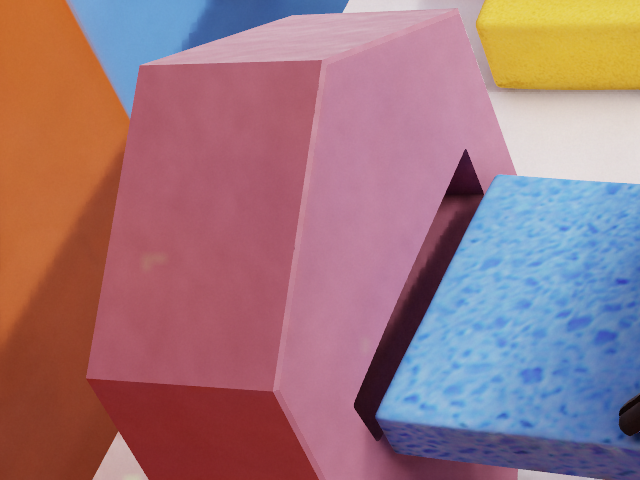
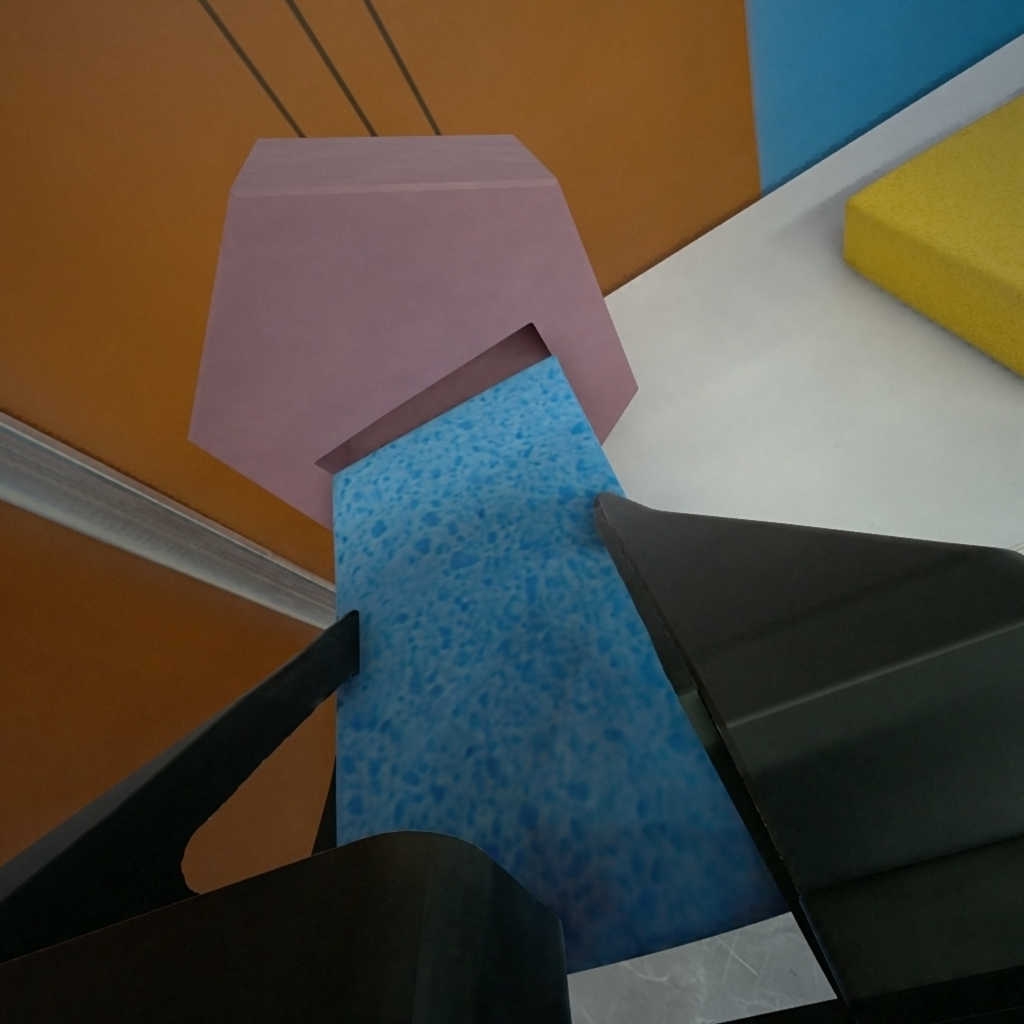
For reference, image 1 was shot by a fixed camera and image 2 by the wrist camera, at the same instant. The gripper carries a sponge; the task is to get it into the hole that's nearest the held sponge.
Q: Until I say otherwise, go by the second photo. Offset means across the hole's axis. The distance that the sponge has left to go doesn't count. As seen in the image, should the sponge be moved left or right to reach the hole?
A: Left
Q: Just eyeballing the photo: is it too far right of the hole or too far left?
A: It's too far right.
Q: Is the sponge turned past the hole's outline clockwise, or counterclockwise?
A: clockwise
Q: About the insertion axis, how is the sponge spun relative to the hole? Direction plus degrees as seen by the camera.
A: CW 2°
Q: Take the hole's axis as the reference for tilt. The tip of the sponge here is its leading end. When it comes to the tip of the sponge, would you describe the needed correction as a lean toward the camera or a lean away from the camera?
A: Away
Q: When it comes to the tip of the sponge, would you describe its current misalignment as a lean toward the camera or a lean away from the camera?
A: Toward
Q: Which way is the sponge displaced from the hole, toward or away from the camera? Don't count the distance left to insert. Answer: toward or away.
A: away
